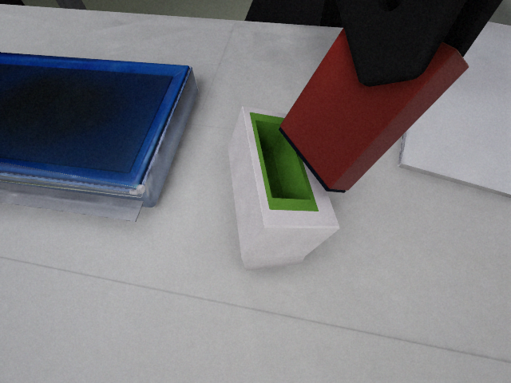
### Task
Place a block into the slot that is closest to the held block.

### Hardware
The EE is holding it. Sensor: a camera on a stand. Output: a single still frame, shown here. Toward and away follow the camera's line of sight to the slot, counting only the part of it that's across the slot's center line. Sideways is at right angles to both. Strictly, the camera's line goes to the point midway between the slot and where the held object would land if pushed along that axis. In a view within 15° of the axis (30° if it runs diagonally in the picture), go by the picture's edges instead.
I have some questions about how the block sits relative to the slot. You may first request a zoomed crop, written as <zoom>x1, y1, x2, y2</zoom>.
<zoom>240, 80, 450, 290</zoom>
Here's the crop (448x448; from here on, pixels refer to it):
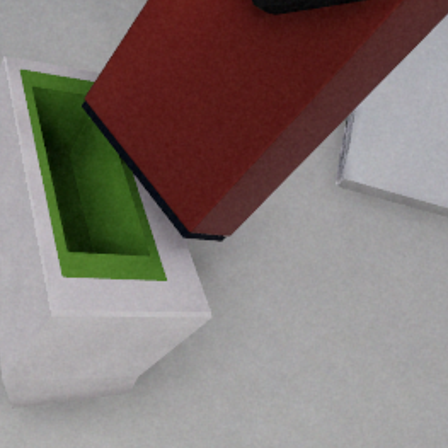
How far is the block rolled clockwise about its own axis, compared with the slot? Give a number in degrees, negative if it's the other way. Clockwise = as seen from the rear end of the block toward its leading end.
-12
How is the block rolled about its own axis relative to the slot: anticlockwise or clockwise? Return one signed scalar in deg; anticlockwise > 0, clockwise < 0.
+12
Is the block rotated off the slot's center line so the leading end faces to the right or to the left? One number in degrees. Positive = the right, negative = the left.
-3
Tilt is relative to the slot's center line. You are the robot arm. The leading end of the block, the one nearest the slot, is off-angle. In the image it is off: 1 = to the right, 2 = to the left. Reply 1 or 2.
2
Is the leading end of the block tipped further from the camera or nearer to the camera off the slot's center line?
nearer
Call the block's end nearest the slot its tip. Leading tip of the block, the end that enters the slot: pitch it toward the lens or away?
Away
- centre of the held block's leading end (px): (146, 169)
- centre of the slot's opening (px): (86, 164)
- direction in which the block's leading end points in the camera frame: [-0.49, 0.69, 0.54]
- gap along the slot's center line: 4.7 mm
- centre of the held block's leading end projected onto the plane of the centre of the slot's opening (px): (133, 187)
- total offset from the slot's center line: 8.9 mm
